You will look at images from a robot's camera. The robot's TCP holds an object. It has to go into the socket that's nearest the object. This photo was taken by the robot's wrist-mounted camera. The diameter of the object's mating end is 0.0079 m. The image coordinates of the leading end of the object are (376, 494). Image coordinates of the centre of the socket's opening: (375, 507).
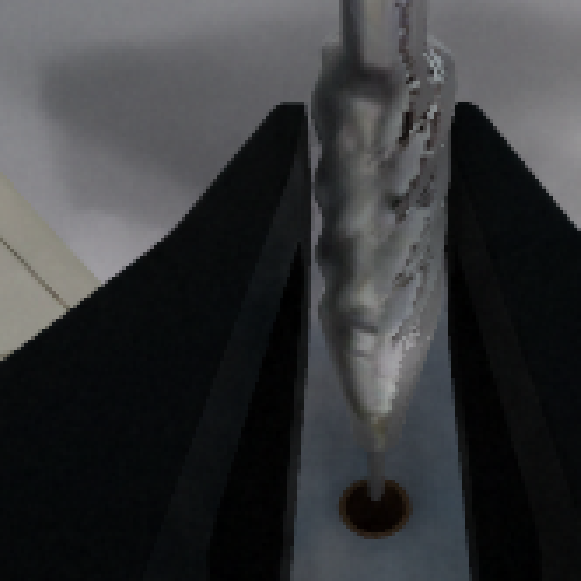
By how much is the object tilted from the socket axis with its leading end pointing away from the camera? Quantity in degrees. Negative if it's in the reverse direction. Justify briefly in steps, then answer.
If it were straight, the object would be seen about 28° from end-on
It's seen about 28° from end-on
Its rear end leans 28 - 28 = 0°
So: 0
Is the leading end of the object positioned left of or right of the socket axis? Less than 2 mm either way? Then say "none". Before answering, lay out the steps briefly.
Leading end at (376, 494), socket at (375, 507)
Gap along the axis ≈ 0.7 mm
Pushed straight in, it lands at (376, 496)
Its miss has a component of 1.0 px right
Scale that way ≈ 6.91 px/mm
Offset = 1.0 / 6.91 = 0.1 mm
So: none
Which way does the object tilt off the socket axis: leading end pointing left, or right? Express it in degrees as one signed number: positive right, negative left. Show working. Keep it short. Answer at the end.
Leading end at (376, 494)
50 mm back along its center line: (377, 286)
If it were straight, that would be at (377, 286)
The difference has a component of 0.5 px right
At about 8.95 px/mm, that's 0.5 / 8.95 = 0.1 mm
Its rear end leans asin(0.1 / 50) = 0° that way
So: 0
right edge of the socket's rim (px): (405, 507)
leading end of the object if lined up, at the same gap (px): (375, 505)
